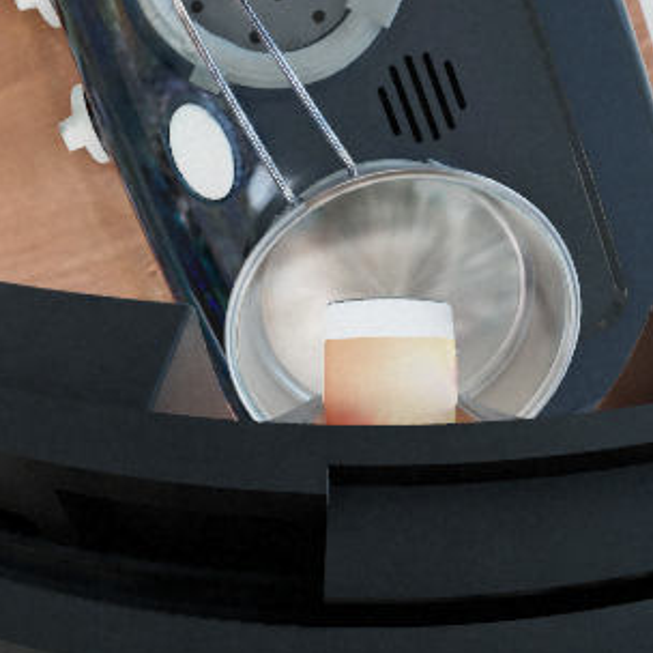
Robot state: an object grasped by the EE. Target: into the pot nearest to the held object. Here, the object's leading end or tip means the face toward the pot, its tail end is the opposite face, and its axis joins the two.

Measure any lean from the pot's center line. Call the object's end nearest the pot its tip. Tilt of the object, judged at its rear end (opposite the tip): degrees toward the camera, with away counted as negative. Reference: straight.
-9°
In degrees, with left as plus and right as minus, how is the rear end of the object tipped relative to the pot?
+10°
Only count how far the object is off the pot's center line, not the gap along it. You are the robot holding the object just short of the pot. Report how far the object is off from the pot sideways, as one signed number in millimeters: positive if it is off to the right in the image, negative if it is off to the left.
-10 mm
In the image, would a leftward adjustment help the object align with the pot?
No
